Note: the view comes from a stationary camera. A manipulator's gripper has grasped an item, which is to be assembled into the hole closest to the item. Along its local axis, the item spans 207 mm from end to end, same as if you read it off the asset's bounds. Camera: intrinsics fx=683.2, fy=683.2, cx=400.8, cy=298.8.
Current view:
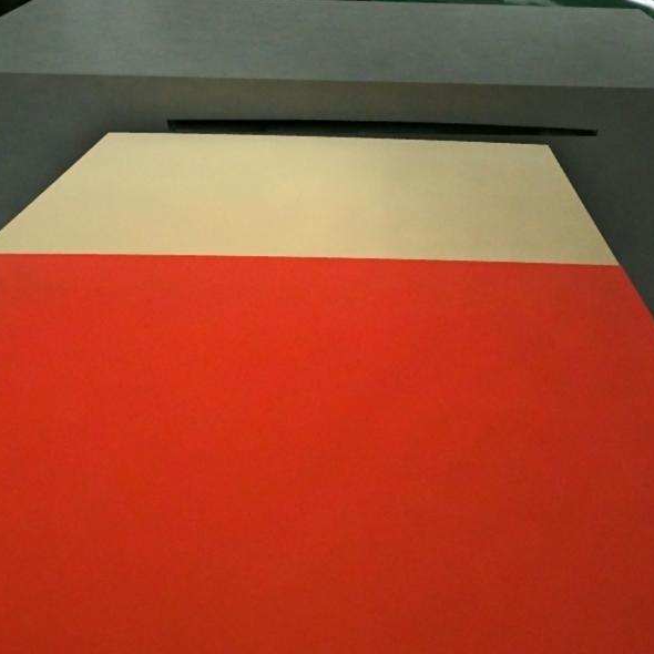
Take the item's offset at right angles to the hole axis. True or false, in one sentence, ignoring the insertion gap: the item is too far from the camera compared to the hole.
True, it is too far from the camera.
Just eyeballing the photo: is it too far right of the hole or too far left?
It's too far left.
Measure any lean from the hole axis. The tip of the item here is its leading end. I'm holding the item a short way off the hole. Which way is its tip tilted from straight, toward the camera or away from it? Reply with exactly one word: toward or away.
away
